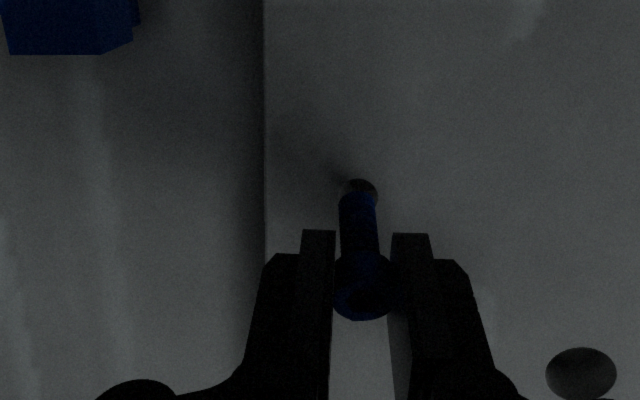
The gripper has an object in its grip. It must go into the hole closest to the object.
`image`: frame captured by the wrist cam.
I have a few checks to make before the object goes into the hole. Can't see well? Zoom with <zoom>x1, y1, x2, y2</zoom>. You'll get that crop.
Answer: <zoom>240, 150, 420, 330</zoom>
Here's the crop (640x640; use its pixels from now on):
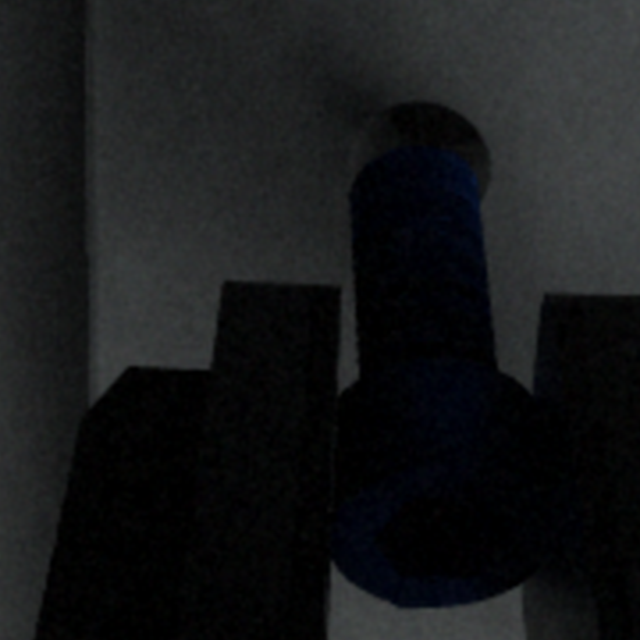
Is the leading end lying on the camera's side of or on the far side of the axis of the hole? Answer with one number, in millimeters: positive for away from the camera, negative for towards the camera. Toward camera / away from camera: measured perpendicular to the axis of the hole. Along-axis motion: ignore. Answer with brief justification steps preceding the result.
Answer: Leading end at [413, 190], hole at [420, 166]
Gap along the axis ≈ 4.7 mm
Pushed straight in, it lands at [421, 160]
Its miss has a component of 5.7 px towards the camera
Scale that way ≈ 13.77 px/mm
Offset = 5.7 / 13.77 = 0.4 mm
Answer: -0.4
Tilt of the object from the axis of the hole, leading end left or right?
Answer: Left
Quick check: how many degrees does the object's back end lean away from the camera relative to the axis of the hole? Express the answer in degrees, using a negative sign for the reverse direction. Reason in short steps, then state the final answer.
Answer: Leading end at [413, 190]
20 mm back along its center line: [432, 426]
If it were straight, that would be at [376, 337]
The difference has a component of 83.8 px away from the camera
At about 15.24 px/mm, that's 83.8 / 15.24 = 5.5 mm
Its back end leans asin(5.5 / 20) = 16° that way, so its leading end points towards the camera
Answer: 16
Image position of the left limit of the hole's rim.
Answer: [353, 149]
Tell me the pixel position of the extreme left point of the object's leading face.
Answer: [349, 183]
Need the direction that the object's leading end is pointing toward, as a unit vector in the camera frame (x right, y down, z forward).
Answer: [-0.01, -0.68, 0.73]
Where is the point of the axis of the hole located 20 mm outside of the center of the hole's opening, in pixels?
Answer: [385, 305]
